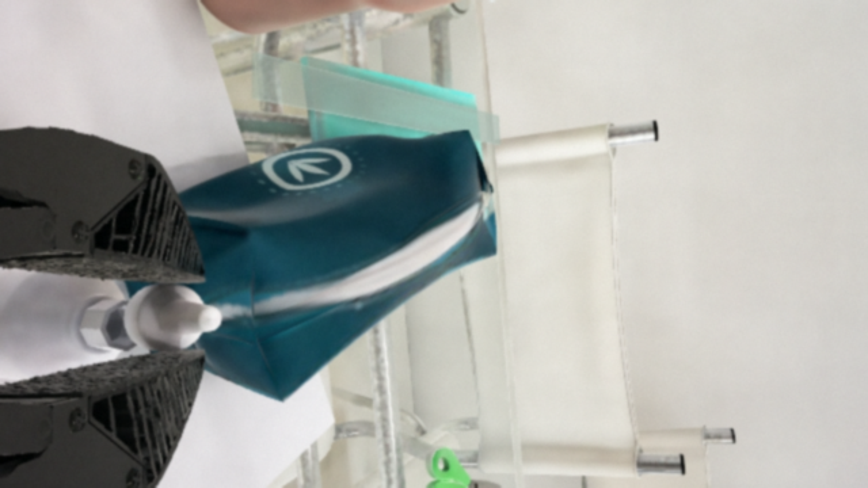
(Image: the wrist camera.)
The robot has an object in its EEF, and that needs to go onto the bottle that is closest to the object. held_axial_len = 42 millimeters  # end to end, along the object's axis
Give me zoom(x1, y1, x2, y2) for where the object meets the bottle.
zoom(70, 120, 370, 420)
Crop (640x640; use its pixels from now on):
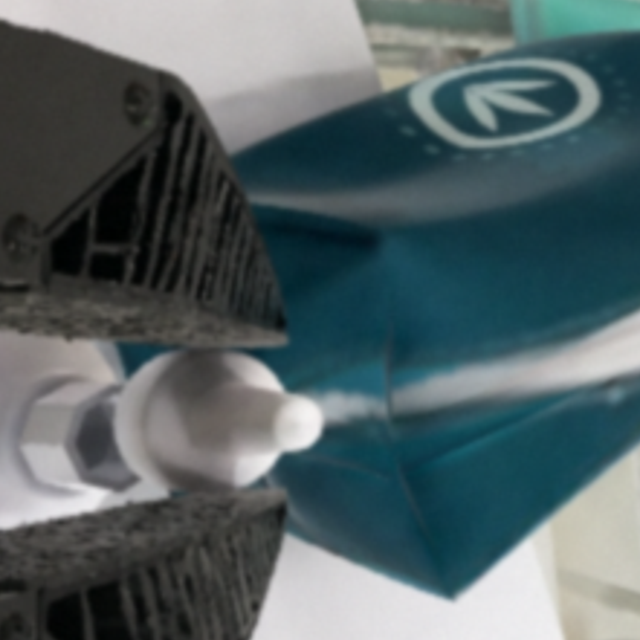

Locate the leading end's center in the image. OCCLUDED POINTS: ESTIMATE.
(187, 420)

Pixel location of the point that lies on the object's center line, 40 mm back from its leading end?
(292, 422)

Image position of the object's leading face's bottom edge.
(180, 491)

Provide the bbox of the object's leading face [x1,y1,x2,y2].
[111, 349, 258, 491]

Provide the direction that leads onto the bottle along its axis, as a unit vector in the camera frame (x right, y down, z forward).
[-0.83, 0.05, 0.56]

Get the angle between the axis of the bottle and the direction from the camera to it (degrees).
31°

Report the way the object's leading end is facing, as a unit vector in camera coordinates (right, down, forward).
[-0.63, 0.08, 0.77]

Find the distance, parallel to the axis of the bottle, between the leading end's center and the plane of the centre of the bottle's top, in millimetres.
5.3 mm

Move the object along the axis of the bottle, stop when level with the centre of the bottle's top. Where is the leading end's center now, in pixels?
(165, 419)

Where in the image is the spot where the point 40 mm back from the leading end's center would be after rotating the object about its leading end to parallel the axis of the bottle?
(381, 425)

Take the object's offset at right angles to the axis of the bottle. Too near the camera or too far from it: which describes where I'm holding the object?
Too far from it.

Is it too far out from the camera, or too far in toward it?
Too far out from the camera, 6.7 mm.

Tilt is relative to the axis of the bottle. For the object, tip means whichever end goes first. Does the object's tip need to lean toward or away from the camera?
It needs to lean toward the camera.

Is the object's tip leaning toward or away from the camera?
It's leaning away from the camera.

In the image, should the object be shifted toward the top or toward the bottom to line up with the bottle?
Toward the bottom

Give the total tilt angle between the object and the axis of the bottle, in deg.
17°
